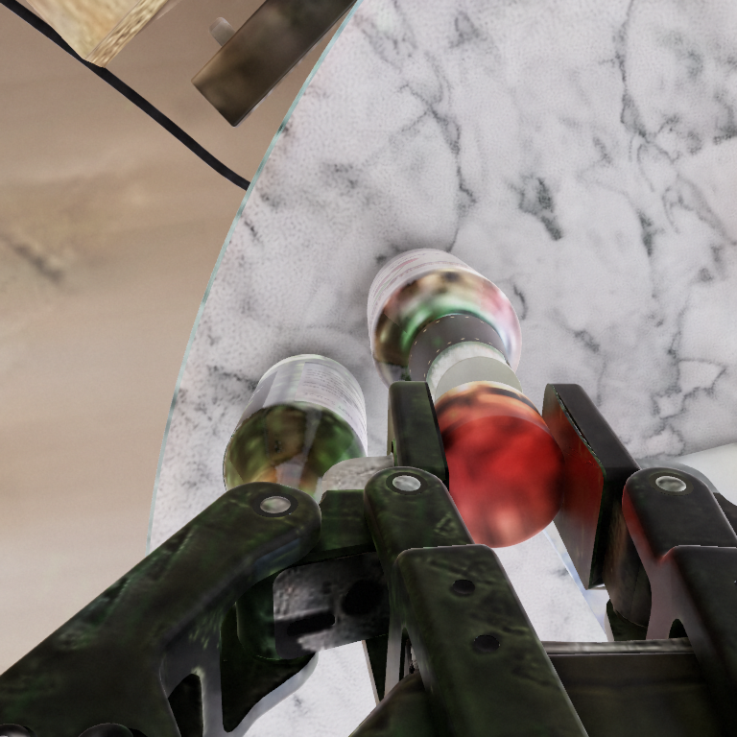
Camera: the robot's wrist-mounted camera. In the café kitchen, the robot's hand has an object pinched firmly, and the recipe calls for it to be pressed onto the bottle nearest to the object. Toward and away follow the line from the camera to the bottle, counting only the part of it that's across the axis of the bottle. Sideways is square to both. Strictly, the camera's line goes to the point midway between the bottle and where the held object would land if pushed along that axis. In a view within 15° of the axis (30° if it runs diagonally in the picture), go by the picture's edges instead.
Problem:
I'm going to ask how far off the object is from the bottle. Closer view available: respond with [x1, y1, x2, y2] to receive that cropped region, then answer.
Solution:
[360, 330, 590, 560]
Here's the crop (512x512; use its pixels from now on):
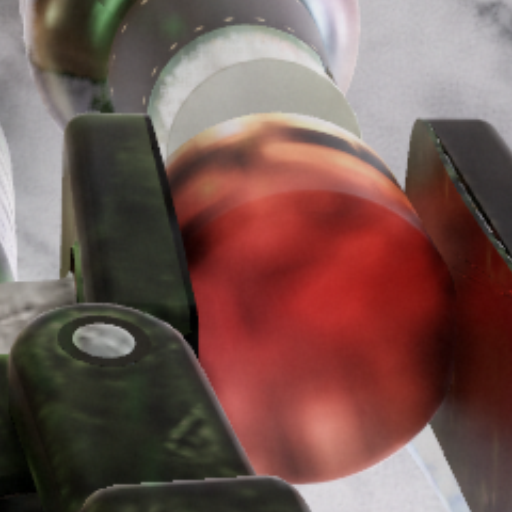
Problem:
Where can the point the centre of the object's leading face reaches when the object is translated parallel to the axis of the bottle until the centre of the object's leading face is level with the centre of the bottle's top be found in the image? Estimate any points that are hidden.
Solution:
[217, 143]
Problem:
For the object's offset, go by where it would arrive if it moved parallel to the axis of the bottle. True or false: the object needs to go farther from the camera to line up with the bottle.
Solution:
True
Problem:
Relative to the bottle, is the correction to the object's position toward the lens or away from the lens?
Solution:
Away from the lens
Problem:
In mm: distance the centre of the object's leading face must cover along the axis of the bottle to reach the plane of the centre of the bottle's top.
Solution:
39.6 mm
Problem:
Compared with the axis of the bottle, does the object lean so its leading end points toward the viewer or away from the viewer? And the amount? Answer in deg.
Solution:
toward, 4°
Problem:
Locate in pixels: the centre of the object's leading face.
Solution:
[269, 248]
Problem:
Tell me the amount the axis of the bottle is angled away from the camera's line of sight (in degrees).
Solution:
16°
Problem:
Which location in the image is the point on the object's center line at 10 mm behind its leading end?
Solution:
[288, 291]
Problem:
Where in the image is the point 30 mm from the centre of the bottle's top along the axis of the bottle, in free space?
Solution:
[309, 233]
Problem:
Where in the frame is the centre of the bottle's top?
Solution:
[264, 156]
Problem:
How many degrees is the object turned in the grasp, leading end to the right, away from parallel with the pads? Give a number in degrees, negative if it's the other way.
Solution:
1
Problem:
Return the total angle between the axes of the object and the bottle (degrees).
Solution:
4°
